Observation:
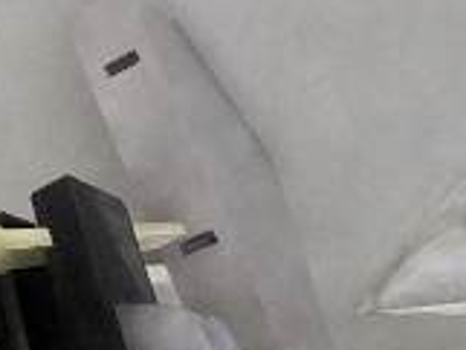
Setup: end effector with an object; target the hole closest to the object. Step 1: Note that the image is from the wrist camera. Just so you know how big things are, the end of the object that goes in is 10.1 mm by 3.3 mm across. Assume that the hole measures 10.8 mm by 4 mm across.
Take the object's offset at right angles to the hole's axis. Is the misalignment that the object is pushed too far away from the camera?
Yes
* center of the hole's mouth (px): (197, 242)
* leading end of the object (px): (168, 235)
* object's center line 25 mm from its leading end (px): (134, 238)
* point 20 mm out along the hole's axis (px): (174, 246)

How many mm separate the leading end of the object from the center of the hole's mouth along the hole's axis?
Can't tell exactly from this far: about 6 to 26 mm. A closer look would help.
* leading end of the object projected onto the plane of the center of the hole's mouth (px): (182, 234)
